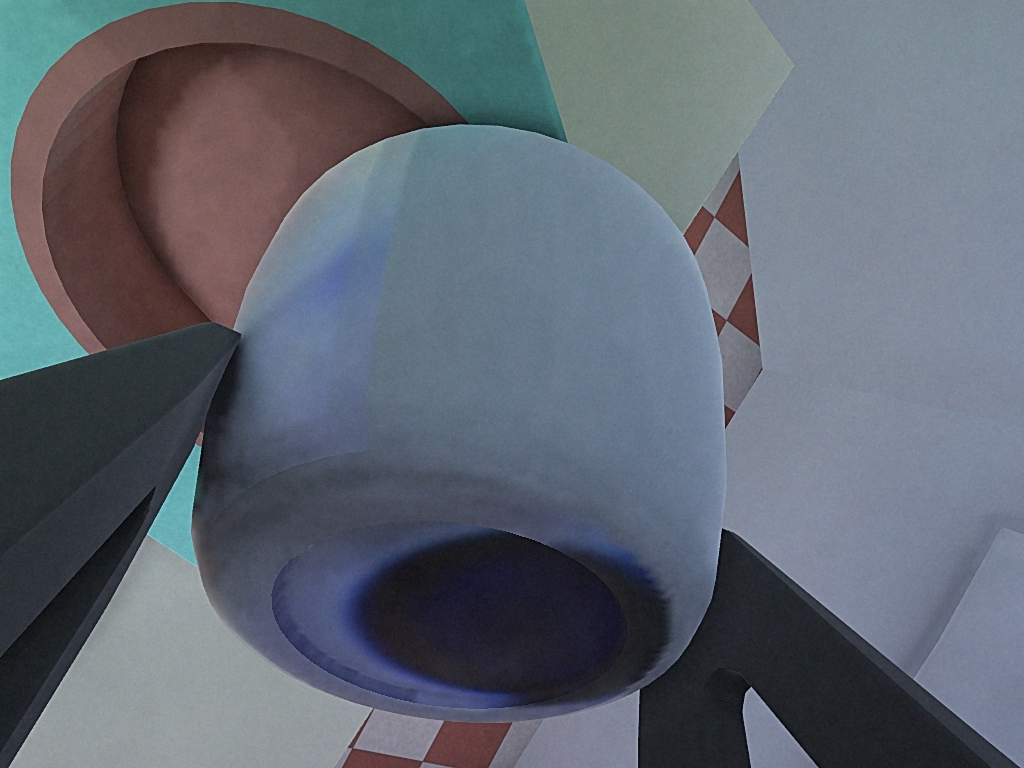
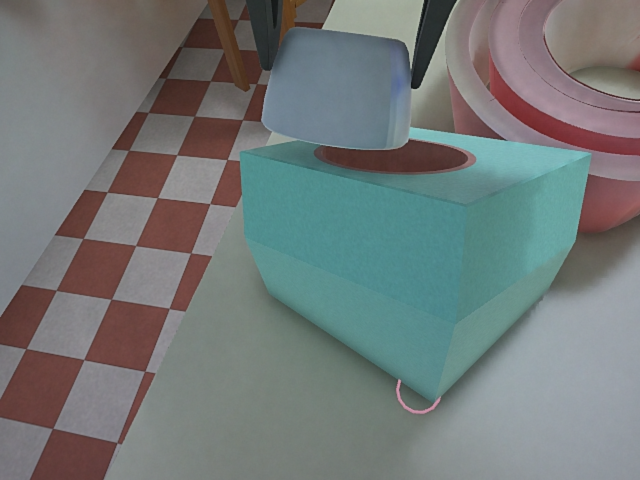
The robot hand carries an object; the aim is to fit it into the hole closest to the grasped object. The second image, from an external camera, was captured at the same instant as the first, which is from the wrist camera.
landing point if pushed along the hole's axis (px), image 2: [334, 156]
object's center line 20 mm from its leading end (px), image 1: [459, 483]
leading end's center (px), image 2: [335, 132]
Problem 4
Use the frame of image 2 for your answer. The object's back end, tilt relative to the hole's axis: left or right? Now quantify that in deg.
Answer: 7 deg right
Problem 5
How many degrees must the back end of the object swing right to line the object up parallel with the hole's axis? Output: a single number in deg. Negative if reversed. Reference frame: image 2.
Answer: -7
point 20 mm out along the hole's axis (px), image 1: [257, 410]
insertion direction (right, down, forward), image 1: [-0.07, -0.69, 0.72]
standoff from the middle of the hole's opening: 10 mm
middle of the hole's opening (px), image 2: [393, 152]
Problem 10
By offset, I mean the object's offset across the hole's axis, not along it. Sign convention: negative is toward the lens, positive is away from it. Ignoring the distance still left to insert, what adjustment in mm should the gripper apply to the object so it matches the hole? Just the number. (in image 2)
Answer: 10
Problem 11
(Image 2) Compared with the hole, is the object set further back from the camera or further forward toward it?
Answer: Further forward
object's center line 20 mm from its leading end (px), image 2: [341, 83]
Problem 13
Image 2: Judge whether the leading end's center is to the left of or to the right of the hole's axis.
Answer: left
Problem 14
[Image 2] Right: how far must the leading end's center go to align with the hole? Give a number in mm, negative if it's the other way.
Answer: 25
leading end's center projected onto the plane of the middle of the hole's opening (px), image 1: [473, 326]
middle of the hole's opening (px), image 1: [288, 311]
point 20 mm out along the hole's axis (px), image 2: [395, 105]
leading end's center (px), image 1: [475, 371]
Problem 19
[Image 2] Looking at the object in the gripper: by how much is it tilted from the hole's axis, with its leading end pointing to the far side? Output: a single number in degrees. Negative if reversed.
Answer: -1
